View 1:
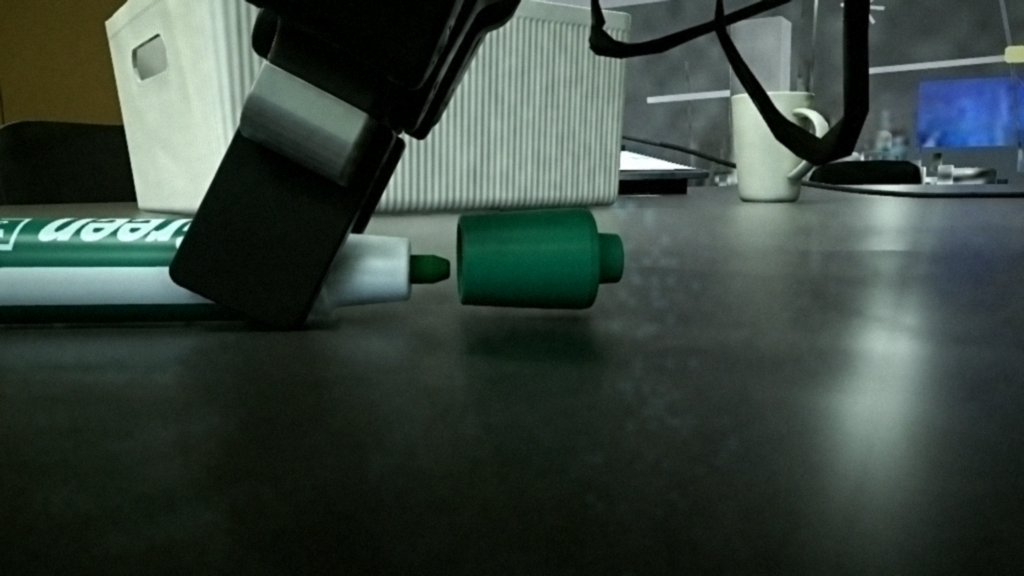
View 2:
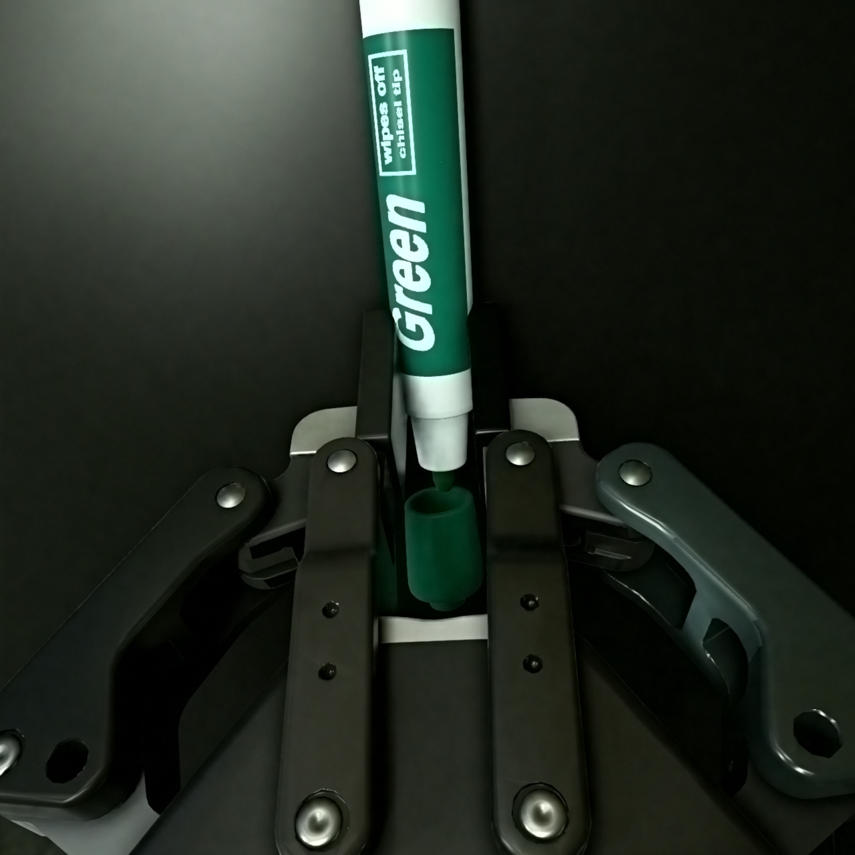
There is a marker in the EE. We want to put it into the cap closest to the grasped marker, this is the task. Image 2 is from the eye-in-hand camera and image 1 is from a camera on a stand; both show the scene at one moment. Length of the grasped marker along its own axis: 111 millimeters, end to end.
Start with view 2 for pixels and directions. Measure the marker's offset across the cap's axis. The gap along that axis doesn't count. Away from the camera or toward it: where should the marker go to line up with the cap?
Toward it

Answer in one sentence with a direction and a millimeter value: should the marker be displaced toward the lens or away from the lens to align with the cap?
It should be displaced 1.6 mm toward the lens.

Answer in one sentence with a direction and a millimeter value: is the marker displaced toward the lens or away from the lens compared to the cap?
It is displaced 1.6 mm away from the lens.

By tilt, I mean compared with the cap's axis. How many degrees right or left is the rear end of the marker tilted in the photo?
4° right.

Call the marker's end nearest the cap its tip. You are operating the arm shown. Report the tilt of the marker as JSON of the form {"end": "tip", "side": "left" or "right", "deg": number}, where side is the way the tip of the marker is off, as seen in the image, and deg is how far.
{"end": "tip", "side": "left", "deg": 4}

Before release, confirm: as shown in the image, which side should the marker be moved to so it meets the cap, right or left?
Left

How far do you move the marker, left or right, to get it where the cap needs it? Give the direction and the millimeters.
1.8 mm left
